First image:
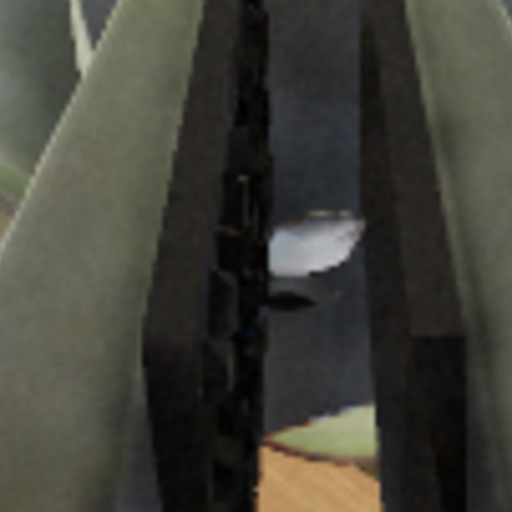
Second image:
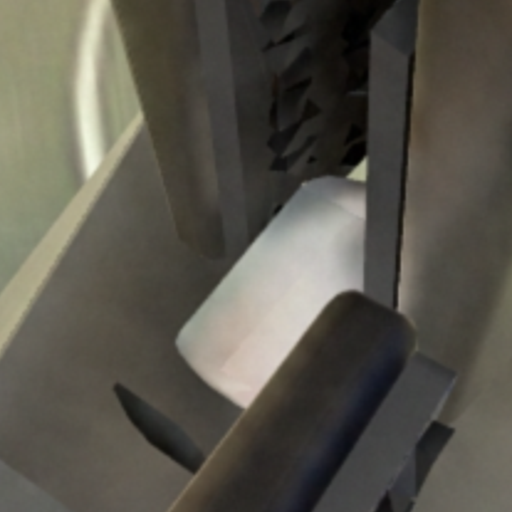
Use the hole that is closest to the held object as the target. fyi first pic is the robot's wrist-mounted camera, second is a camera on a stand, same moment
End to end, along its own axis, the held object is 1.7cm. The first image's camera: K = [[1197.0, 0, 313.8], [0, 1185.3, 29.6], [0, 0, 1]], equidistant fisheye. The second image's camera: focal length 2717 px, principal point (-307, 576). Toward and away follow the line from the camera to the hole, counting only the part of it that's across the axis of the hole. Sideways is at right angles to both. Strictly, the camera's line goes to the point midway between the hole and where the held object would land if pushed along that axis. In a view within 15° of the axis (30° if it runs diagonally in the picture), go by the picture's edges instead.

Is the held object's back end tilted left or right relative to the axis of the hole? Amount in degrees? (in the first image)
Left, 1°
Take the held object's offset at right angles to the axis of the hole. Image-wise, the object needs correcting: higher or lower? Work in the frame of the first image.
Lower
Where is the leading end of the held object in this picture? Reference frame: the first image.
(298, 265)
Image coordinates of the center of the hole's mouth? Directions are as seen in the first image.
(292, 292)
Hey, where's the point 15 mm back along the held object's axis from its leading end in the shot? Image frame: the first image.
(320, 227)
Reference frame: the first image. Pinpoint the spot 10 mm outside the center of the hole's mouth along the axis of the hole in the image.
(308, 272)
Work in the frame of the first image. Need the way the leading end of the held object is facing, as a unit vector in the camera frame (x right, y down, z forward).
[-0.12, 0.37, 0.92]
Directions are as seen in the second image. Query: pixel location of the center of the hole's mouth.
(164, 434)
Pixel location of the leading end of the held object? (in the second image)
(213, 385)
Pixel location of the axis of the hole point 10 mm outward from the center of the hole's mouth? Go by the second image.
(260, 325)
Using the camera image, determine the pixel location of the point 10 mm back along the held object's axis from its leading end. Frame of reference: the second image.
(310, 270)
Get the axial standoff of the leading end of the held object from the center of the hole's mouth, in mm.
3.7 mm
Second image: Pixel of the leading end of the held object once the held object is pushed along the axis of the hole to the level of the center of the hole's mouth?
(179, 424)
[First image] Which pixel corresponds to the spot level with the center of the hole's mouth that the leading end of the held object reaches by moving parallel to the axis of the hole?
(292, 272)
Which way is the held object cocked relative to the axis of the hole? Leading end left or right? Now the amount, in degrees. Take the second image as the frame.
Right, 1°
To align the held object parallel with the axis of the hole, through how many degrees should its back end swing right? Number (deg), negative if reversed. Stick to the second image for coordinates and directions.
1
